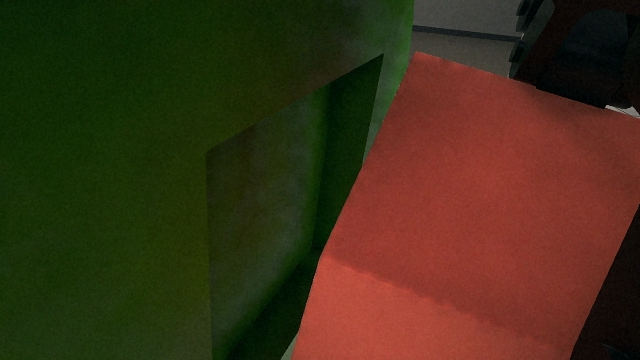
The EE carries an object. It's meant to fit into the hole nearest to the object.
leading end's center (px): (339, 253)
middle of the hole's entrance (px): (309, 234)
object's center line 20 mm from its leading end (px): (430, 288)
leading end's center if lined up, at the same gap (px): (347, 249)
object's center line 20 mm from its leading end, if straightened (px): (432, 290)
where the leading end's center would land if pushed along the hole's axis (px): (298, 236)
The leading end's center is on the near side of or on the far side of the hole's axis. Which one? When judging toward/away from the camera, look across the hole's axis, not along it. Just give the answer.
near side
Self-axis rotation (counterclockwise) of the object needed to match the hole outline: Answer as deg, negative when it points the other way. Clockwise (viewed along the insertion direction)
-5
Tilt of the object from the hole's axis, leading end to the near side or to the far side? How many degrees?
9° to the near side
